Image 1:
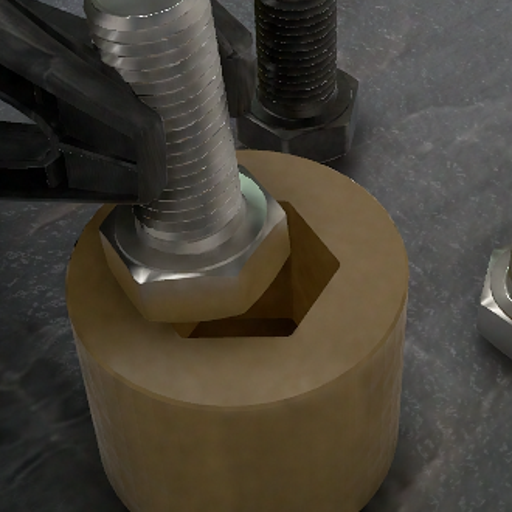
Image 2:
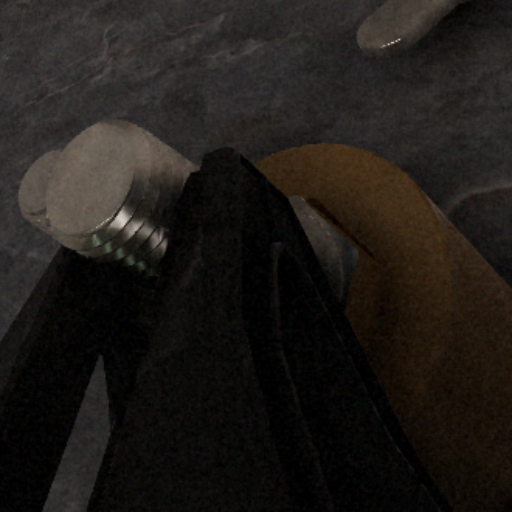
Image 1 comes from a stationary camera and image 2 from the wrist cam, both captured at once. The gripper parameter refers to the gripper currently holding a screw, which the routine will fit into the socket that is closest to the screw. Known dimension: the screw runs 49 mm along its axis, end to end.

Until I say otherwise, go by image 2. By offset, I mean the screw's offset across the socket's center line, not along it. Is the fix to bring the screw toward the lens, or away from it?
Away from the lens, 5 mm.

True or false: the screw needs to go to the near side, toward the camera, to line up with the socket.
False

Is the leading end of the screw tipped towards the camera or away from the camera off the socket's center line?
away

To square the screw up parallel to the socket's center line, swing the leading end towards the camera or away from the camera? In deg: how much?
4 degrees towards

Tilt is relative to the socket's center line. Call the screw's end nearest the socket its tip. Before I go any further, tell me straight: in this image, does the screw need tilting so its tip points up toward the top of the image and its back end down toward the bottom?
No

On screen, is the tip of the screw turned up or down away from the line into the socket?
up

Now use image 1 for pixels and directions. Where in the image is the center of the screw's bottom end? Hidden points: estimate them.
[200, 264]

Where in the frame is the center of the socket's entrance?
[237, 266]

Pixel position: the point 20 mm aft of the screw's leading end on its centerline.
[180, 163]

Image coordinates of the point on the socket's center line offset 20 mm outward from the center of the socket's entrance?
[230, 172]

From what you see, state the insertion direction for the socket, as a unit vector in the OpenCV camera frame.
[0.01, 0.71, 0.71]

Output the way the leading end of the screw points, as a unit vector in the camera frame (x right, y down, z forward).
[0.09, 0.75, 0.66]

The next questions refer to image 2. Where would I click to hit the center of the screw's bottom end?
[304, 306]

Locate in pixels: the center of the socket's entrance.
[285, 290]

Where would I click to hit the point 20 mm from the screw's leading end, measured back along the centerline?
[230, 261]

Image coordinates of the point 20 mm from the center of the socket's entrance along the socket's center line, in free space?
[213, 232]

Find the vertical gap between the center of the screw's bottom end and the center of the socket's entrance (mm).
1

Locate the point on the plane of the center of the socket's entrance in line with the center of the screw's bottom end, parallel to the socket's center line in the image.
[309, 309]

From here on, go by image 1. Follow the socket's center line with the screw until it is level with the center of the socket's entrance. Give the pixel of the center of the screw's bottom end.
[201, 270]
